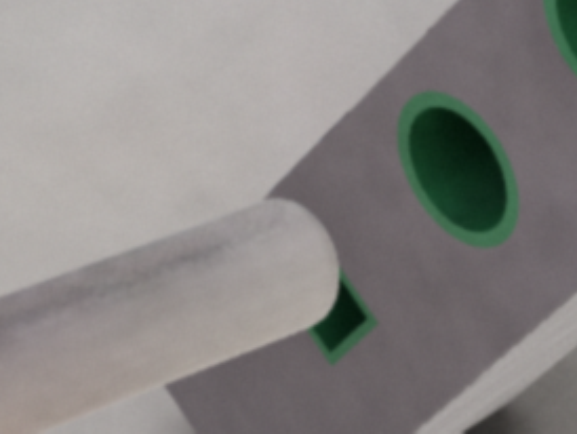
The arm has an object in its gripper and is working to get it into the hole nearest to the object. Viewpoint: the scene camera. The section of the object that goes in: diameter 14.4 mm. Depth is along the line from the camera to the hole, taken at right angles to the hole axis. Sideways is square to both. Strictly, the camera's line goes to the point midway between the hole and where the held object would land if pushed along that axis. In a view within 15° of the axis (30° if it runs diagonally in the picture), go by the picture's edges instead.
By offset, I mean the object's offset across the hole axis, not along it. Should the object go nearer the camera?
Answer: No
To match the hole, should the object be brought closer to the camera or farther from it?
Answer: Farther
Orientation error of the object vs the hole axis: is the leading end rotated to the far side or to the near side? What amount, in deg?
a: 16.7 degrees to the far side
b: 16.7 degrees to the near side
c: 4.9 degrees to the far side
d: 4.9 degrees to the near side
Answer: c
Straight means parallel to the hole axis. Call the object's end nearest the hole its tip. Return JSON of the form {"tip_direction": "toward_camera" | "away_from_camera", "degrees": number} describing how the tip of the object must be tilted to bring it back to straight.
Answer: {"tip_direction": "toward_camera", "degrees": 4.9}
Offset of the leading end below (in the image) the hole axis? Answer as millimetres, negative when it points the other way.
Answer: -0.2
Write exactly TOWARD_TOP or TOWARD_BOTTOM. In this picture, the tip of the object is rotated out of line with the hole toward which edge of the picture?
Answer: TOWARD_BOTTOM
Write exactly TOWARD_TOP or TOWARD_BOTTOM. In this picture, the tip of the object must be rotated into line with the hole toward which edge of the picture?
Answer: TOWARD_TOP
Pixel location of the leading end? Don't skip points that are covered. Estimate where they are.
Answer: [304, 256]
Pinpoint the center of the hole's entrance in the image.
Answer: [457, 169]
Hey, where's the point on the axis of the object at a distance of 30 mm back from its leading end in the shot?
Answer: [88, 339]
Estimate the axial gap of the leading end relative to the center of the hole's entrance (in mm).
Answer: 25.9 mm
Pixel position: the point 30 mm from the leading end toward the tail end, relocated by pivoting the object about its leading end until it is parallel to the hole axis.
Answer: [93, 380]
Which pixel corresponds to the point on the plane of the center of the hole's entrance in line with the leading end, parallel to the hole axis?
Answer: [474, 157]
